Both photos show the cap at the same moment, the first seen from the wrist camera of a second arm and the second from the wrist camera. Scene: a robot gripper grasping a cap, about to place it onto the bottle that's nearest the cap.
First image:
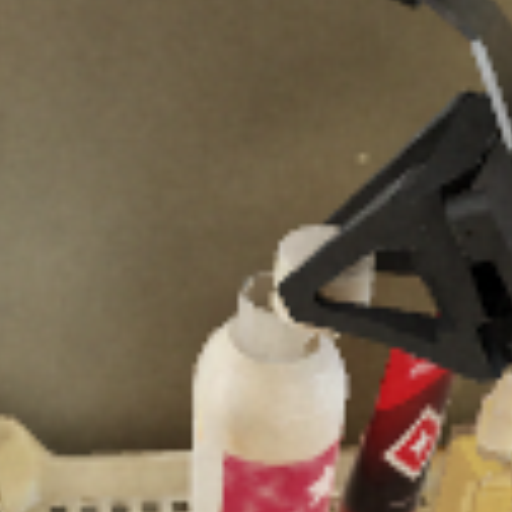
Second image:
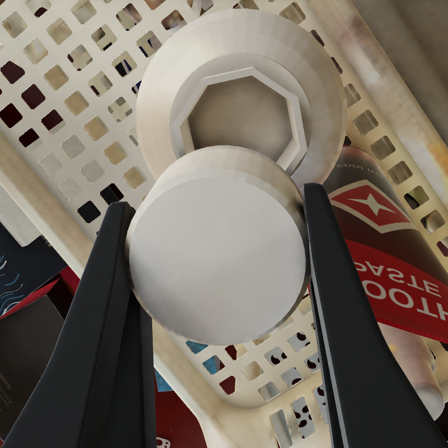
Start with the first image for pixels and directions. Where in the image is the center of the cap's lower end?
[320, 303]

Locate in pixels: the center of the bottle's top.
[278, 293]

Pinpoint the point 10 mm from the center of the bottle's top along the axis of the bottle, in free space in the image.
[281, 270]

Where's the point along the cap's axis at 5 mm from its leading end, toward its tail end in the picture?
[322, 292]

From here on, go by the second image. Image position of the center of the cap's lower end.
[224, 226]

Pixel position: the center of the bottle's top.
[239, 137]

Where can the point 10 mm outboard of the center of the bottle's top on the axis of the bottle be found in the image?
[239, 144]

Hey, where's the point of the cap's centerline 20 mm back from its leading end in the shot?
[217, 259]

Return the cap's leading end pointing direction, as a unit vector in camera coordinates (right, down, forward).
[0.09, -0.29, 0.95]

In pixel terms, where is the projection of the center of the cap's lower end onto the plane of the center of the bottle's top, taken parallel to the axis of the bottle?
[225, 220]

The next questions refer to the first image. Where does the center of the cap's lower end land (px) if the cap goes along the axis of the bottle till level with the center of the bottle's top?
[319, 314]

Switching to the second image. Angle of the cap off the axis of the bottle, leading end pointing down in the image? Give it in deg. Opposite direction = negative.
-1

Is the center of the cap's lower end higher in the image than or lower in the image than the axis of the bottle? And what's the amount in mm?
lower, 18.0 mm

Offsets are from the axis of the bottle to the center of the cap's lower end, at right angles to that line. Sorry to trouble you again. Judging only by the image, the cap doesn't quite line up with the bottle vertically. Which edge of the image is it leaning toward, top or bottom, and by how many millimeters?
Bottom, 18.0 mm

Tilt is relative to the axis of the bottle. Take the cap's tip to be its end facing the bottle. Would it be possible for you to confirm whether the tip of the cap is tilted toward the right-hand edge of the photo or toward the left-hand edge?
It is tilted toward the right-hand edge.

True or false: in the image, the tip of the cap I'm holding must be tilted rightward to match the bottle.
False
